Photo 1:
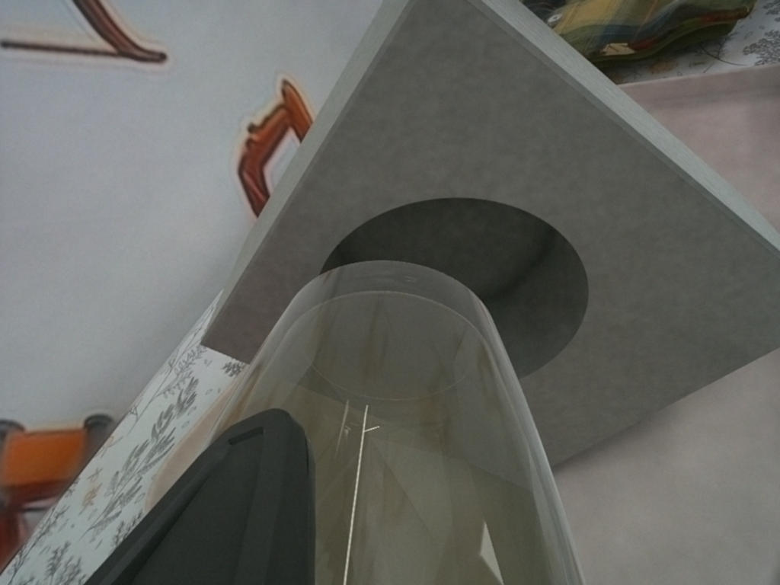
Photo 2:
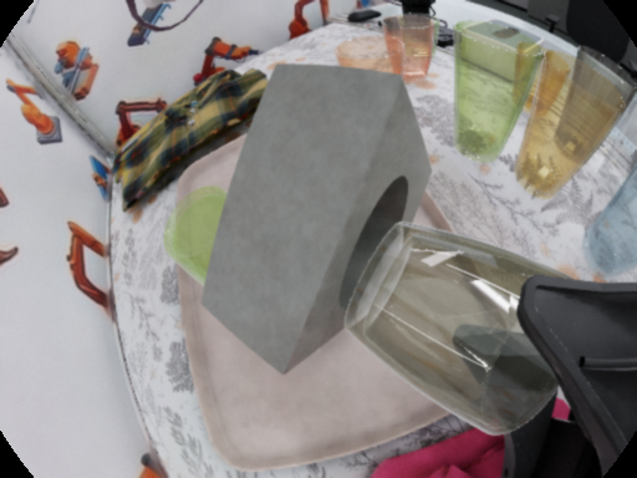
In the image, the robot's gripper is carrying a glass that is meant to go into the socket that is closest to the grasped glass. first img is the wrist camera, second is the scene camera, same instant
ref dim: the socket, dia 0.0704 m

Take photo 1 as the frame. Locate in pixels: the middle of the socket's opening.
(448, 313)
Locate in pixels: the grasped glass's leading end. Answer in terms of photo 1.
(388, 341)
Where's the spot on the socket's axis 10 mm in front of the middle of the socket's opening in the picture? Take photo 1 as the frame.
(450, 342)
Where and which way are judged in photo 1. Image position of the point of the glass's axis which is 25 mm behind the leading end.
(381, 425)
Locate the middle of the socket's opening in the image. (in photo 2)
(378, 245)
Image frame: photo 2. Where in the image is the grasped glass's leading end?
(376, 276)
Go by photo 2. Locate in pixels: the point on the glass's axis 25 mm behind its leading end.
(426, 302)
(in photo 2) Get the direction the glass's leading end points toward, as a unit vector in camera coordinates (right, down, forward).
[-0.80, -0.40, 0.45]
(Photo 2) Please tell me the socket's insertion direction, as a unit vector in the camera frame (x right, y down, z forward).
[-0.81, -0.41, 0.43]
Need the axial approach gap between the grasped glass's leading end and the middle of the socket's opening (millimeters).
7.3
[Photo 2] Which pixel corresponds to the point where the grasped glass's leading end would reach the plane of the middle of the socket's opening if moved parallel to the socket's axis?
(362, 269)
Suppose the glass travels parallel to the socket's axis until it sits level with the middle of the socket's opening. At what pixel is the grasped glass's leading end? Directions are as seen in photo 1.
(390, 321)
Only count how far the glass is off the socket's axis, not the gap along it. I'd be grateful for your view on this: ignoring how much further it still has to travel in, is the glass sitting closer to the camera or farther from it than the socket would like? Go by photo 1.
farther
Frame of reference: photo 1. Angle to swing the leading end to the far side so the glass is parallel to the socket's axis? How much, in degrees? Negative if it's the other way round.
-1.4
